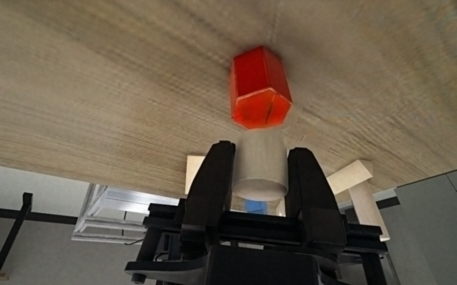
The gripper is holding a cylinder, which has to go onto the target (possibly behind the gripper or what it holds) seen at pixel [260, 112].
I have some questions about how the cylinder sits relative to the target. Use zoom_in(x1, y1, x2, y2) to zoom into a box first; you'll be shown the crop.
zoom_in(170, 10, 370, 210)
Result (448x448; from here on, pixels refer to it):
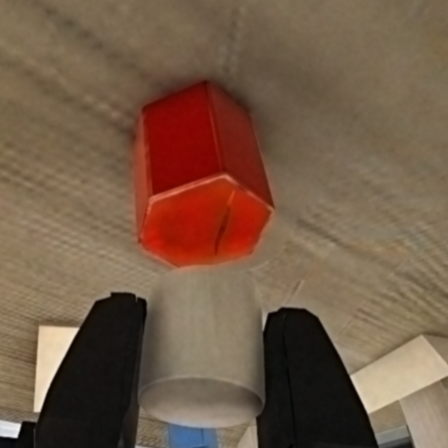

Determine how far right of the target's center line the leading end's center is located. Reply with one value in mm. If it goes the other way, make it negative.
-2.5

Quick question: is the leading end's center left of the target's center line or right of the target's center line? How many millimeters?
left, 2.5 mm

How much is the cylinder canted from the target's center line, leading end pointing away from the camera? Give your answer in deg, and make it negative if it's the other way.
3

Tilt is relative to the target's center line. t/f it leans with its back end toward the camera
true

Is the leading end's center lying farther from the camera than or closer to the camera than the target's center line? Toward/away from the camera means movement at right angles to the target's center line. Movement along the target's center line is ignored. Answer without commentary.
closer

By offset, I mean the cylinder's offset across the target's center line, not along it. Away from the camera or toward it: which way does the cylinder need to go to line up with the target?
away

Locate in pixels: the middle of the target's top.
(203, 229)

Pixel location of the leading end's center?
(203, 298)

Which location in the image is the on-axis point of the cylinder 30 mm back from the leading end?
(199, 405)

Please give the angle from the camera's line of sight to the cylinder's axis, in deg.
55 degrees

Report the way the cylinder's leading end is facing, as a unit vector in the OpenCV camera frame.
[0.12, -0.82, 0.56]

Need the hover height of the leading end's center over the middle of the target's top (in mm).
25.0 mm

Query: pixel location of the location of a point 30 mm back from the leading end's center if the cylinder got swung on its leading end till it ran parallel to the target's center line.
(218, 407)
